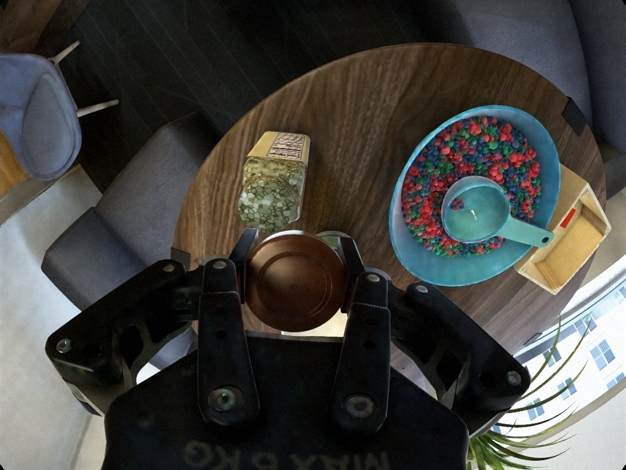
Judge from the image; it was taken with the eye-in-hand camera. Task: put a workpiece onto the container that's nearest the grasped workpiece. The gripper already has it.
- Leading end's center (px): (294, 278)
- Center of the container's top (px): (265, 210)
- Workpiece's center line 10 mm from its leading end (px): (294, 286)
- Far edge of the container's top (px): (261, 235)
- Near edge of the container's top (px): (270, 182)
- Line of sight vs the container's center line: 32 deg
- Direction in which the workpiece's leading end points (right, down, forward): [-0.04, -0.16, 0.99]
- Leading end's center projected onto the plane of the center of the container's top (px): (300, 223)
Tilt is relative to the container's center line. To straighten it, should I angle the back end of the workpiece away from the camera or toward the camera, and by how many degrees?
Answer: Away from the camera, 26 degrees
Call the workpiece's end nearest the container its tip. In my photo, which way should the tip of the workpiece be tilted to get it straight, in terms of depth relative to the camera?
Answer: Toward the camera
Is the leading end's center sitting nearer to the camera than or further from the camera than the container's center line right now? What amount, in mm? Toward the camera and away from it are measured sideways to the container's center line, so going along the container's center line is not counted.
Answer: Further, 3.7 mm
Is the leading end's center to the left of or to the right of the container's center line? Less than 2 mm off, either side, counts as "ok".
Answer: Right
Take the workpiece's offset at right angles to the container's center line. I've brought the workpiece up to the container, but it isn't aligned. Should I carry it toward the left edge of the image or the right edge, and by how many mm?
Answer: The left edge, 21.8 mm
